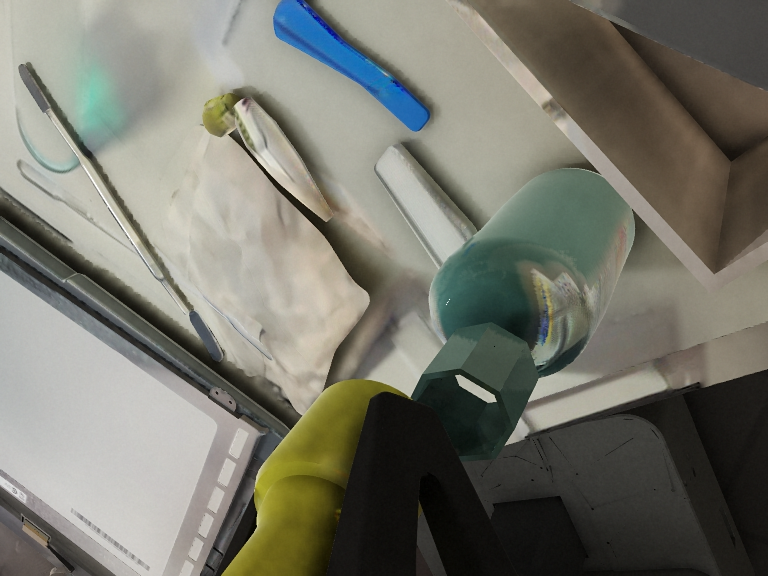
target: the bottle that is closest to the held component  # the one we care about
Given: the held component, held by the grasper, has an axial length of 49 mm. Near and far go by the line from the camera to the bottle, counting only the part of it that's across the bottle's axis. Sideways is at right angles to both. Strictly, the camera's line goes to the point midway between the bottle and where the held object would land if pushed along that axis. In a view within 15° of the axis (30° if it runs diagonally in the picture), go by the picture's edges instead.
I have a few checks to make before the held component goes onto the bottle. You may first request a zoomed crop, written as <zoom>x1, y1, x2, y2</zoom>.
<zoom>260, 236, 600, 576</zoom>
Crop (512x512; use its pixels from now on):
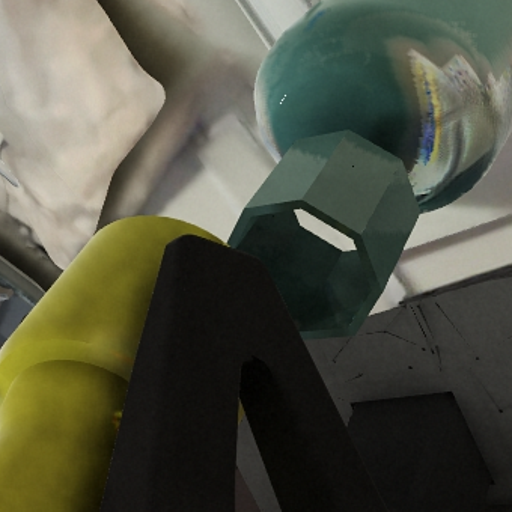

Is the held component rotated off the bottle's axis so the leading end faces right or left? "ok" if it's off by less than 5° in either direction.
ok

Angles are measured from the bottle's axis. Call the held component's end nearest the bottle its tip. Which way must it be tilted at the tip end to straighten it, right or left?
right

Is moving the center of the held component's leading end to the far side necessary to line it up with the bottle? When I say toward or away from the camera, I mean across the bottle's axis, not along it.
no

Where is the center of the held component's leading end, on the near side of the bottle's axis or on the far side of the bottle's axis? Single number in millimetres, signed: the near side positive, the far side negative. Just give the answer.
-5.6
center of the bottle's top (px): (299, 272)
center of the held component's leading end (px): (179, 301)
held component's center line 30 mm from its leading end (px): (71, 462)
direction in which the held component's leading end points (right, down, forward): [0.40, -0.42, 0.82]
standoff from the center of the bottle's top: 12.9 mm
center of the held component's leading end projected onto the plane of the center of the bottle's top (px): (217, 251)
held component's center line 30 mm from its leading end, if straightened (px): (64, 454)
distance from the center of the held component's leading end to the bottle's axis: 12.6 mm
